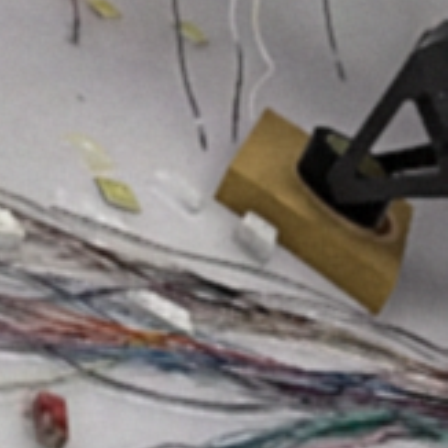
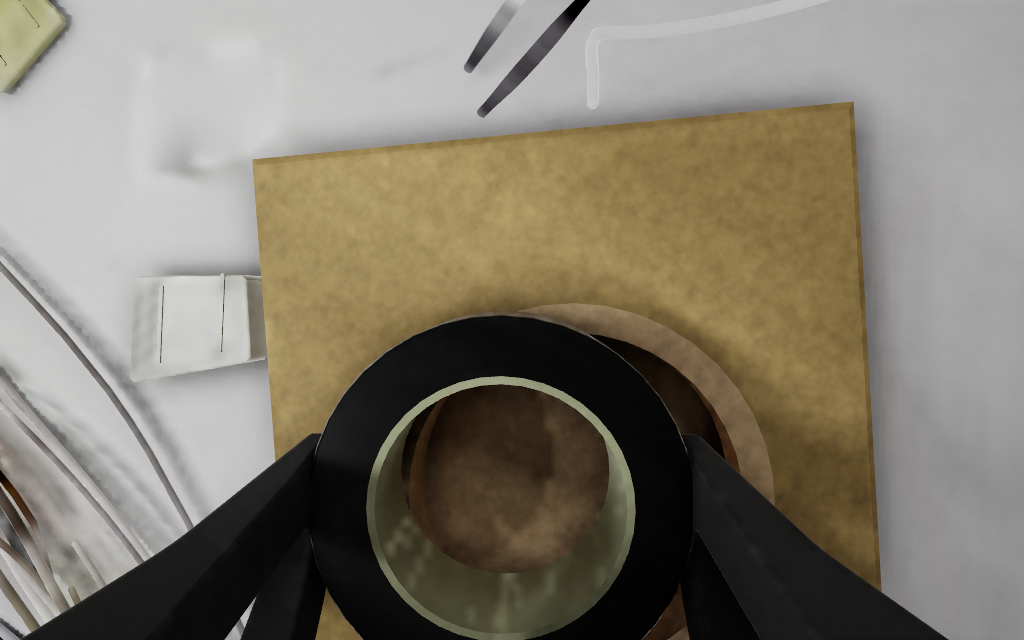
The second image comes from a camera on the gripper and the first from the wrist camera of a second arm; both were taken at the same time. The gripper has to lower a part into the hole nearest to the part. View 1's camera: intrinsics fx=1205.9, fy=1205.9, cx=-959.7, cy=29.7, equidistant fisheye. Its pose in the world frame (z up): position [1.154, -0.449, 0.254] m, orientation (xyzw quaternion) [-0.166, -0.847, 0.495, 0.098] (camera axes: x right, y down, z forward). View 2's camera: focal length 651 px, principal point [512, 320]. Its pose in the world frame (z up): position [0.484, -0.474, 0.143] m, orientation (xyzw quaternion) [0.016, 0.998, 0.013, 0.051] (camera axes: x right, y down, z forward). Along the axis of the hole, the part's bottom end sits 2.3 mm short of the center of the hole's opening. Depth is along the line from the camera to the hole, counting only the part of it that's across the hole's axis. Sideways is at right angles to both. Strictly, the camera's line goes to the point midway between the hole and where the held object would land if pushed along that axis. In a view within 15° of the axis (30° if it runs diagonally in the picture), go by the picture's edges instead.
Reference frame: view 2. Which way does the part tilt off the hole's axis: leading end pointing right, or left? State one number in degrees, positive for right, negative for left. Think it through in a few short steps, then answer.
Leading end at [505, 470]
20 mm back along its center line: [500, 508]
If it were straight, that would be at [489, 505]
The difference has a component of 11.0 px right
At about 6.74 px/mm, that's 11.0 / 6.74 = 1.6 mm
Its rear end leans asin(1.6 / 20) = 5° that way, so its leading end points left
=> -5
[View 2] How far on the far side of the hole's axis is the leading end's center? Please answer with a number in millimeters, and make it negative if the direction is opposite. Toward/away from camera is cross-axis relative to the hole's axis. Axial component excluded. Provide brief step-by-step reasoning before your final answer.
View 2: leading end at [505, 470], hole at [571, 499]
View 1: leading end at [337, 195], hole at [347, 198]
Let g be the gap along the axis, d the offset away from view 2's camera, and s the offset to the right in view 2
s ≈ -12.8 mm
In view 2 it looks -4.2 mm out along the axis: 0.29 g + 0.94 d + 0.17 s = -4.2
In view 1 it looks -1.6 mm out along the axis: 0.95 g - 0.07 d + 0.31 s = -1.6
Solving: g = 2.3 mm, d = -2.9 mm
=> -2.9
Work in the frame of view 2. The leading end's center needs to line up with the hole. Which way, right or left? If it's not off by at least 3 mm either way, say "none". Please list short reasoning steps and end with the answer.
Leading end at [505, 470], hole at [571, 499]
Gap along the axis ≈ 2.3 mm
Pushed straight in, it lands at [506, 467]
Its miss has a component of 70.6 px left
Scale that way ≈ 5.54 px/mm
Offset = 70.6 / 5.54 = 12.7 mm
=> right
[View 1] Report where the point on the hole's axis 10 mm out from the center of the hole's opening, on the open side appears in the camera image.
[356, 181]
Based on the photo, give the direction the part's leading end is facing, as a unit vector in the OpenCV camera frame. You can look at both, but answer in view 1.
[-0.08, 0.87, 0.48]
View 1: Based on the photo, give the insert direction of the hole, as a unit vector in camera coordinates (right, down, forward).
[0.00, 0.87, 0.49]
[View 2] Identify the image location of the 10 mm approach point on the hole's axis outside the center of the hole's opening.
[571, 517]
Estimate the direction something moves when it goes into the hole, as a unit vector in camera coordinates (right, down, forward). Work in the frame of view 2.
[0.10, -0.03, 0.99]
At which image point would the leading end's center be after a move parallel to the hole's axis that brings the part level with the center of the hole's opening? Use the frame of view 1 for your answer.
[335, 199]
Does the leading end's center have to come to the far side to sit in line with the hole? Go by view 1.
yes
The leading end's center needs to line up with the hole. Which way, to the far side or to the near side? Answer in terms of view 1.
far side
